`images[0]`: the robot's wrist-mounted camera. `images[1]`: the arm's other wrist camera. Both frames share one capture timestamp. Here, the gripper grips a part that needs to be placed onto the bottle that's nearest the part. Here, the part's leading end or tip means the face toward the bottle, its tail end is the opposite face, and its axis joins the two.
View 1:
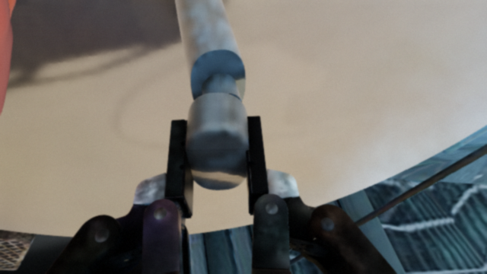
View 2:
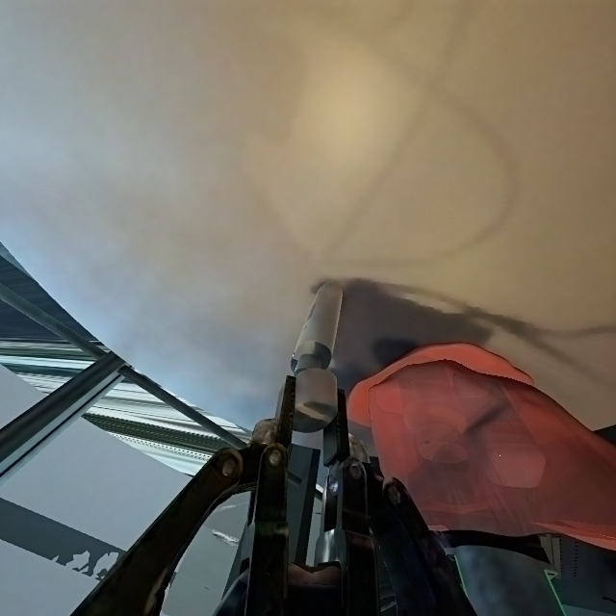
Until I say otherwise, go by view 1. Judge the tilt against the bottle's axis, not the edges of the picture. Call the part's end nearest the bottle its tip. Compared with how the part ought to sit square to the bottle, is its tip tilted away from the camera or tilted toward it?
Away from the camera
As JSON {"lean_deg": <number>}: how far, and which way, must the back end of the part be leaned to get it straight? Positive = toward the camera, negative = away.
{"lean_deg": -4}
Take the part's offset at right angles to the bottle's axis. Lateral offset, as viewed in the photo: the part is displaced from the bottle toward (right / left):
Left
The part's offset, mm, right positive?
-5.0 mm
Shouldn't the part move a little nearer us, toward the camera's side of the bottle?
Yes
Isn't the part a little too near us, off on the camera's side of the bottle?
No
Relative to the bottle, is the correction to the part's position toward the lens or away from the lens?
Toward the lens
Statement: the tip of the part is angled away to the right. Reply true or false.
true
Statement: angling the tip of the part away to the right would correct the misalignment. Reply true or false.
false
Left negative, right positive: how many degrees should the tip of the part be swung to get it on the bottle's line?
-10°
